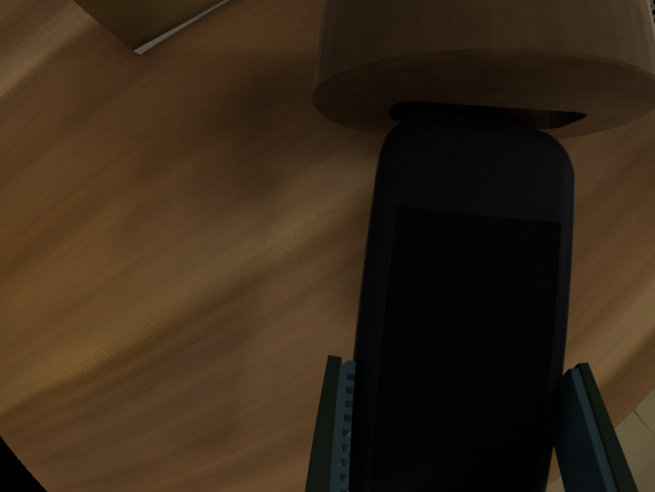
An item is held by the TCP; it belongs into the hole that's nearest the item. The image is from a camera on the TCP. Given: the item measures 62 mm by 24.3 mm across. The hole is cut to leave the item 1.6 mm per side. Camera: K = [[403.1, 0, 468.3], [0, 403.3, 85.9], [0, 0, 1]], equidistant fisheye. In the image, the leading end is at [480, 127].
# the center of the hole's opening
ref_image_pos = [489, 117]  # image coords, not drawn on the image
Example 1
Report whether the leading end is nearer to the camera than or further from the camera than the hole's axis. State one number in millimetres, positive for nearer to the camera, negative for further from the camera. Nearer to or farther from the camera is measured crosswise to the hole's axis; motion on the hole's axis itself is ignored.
0.6
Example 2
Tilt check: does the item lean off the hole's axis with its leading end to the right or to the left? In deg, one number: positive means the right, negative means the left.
5.2
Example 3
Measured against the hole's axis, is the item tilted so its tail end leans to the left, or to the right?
left
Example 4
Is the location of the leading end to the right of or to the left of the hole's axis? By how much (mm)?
left, 3.0 mm
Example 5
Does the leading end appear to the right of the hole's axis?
no
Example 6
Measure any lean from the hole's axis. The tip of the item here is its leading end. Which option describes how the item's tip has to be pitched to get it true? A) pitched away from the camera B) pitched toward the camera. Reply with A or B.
B
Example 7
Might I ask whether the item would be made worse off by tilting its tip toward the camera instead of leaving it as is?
No
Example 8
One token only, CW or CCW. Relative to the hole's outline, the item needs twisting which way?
CW
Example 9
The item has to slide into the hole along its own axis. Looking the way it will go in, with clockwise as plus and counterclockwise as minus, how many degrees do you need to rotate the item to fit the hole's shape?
+2.7°
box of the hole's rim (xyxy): [386, 99, 595, 129]
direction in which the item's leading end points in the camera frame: [0.09, -0.91, 0.41]
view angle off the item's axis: 71.5°
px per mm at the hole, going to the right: 3.0
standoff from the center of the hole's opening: 3.3 mm
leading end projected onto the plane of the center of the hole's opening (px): [480, 117]
